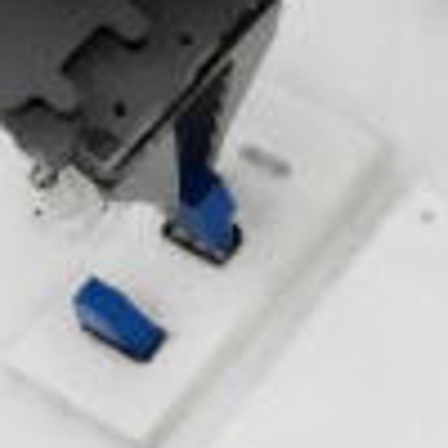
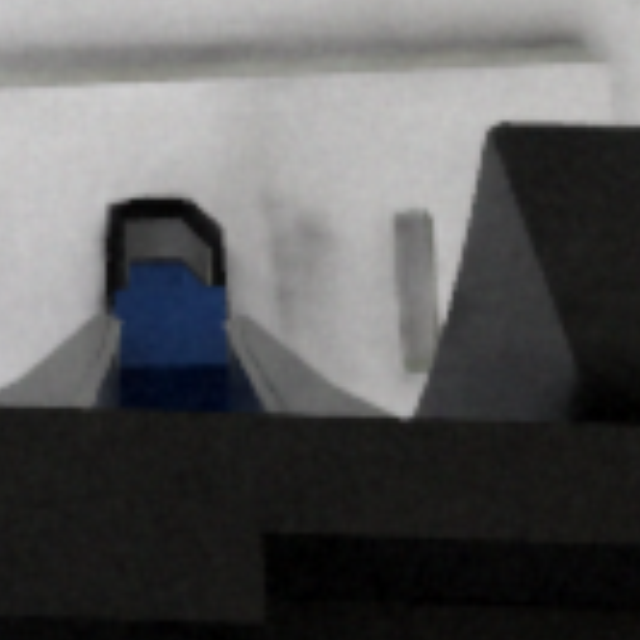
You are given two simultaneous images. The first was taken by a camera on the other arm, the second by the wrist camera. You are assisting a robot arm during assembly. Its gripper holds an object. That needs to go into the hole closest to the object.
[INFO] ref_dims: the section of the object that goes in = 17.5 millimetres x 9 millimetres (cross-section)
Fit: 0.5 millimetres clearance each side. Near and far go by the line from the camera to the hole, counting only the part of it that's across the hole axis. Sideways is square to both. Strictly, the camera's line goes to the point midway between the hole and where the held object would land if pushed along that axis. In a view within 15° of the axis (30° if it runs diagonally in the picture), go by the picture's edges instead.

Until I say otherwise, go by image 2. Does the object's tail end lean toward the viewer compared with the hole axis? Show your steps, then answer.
Leading end at (171, 340)
10 mm back along its center line: (172, 390)
If it were straight, that would be at (174, 380)
The difference has a component of 10.2 px away from the viewer
At about 10.54 px/mm, that's 10.2 / 10.54 = 1.0 mm
Its tail end leans asin(1.0 / 10) = 6° that way, so its leading end points toward the viewer
Final answer: No

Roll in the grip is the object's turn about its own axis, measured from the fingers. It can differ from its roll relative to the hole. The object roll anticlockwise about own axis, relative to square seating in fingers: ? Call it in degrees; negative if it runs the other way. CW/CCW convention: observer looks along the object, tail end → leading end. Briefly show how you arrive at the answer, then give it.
Across its leading end, its midline runs from (131, 340) to (211, 339)
Square in the fingers, that would run from (131, 338) to (211, 341)
So it's rolled about 2° anticlockwise
Final answer: 2

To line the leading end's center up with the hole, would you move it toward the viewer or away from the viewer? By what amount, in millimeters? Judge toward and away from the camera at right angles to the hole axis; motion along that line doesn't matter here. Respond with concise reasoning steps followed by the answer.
Image 2: leading end at (171, 340), hole at (169, 305)
Image 1: leading end at (204, 226), hole at (204, 232)
Let g be the gap along the axis, d the offset away from image 2's camera, and s the offset to the right in image 2
s ≈ -0.1 mm
In image 2 it looks 3.3 mm out along the axis: 0.35 g + 0.94 d = 3.3
In image 1 it looks 1.4 mm out along the axis: 0.65 g - 0.66 d + 0.38 s = 1.4
Solving: g = 4.2 mm, d = 1.9 mm
Final answer: Toward, 1.9 mm

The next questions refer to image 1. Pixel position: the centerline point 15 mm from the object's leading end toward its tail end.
(188, 195)

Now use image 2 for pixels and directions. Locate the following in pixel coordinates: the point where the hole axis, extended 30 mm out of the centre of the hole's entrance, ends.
(179, 434)

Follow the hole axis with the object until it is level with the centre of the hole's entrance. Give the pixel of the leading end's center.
(170, 324)

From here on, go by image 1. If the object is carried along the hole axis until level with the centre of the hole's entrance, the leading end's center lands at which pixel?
(210, 235)
